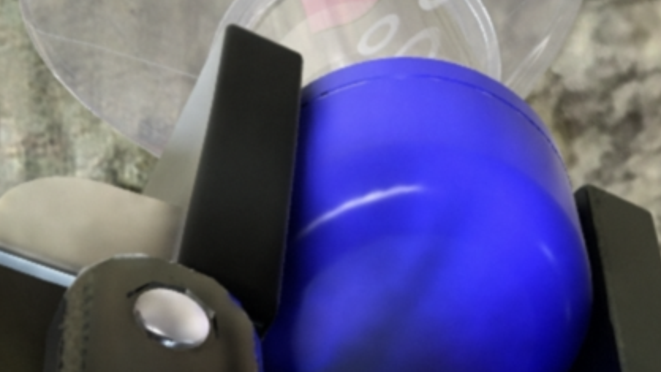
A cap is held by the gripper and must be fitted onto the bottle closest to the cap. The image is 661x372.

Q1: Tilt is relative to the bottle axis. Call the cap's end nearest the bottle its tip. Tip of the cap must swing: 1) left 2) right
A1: 1

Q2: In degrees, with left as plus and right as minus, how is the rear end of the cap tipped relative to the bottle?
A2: +7.2°

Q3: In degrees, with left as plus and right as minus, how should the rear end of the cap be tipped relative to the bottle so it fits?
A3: -7.2°
